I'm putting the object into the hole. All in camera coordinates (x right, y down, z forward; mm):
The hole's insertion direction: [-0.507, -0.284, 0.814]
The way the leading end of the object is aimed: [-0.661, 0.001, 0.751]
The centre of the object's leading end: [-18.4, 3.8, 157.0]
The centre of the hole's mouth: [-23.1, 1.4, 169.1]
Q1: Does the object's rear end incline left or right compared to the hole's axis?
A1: right
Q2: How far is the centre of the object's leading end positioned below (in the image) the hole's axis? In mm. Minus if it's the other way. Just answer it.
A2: -1.7
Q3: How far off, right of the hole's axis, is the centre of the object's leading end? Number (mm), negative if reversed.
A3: -2.1
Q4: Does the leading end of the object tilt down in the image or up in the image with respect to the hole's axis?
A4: down
